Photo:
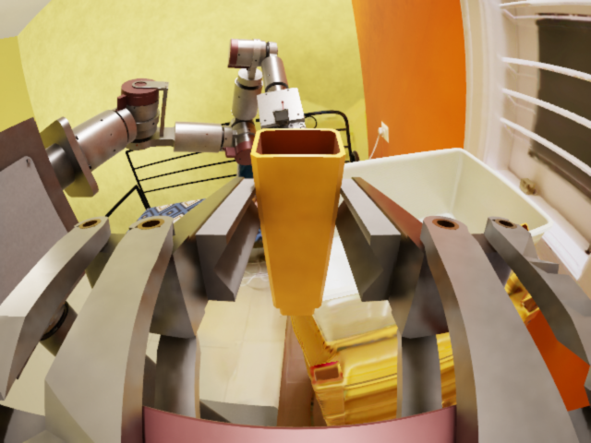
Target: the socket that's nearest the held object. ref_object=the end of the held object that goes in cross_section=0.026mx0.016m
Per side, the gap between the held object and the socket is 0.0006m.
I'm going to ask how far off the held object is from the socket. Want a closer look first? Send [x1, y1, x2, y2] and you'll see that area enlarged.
[160, 190, 410, 440]
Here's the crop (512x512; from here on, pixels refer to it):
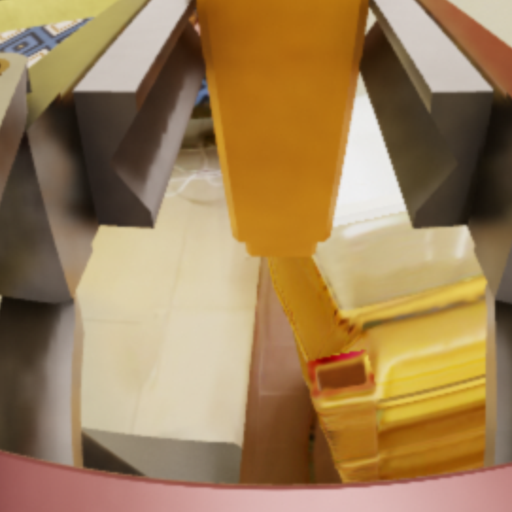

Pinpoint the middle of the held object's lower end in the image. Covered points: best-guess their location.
(281,237)

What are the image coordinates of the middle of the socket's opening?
(341,374)

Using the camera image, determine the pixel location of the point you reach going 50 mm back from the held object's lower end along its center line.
(281,169)

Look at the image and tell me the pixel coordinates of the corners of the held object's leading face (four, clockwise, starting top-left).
(247,219), (314,219), (315,256), (246,256)

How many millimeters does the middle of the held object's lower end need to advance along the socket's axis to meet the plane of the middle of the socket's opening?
Unclear at this size: probably 105 to 137 mm. A closer look would help.

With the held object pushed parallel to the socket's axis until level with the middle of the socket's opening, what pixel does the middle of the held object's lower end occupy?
(316,368)

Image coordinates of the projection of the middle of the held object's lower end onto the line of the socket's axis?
(317,244)

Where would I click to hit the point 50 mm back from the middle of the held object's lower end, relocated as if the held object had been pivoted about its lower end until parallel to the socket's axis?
(256,142)

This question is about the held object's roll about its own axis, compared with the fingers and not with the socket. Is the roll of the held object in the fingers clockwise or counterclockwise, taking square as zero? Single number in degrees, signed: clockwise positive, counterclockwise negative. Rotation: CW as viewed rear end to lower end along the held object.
0

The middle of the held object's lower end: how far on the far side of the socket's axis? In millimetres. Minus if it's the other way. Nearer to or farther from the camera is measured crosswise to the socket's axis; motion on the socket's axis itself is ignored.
7.2

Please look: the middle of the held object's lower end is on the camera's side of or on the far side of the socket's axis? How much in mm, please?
Far side, 7.2 mm

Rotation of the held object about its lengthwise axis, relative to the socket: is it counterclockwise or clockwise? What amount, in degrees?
Clockwise, 6°

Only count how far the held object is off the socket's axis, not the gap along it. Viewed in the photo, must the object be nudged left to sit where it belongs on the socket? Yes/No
No

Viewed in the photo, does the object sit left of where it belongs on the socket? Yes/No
Yes

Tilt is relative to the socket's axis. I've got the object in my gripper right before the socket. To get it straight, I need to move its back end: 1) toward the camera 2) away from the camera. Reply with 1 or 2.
2

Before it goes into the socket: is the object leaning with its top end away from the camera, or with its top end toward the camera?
toward
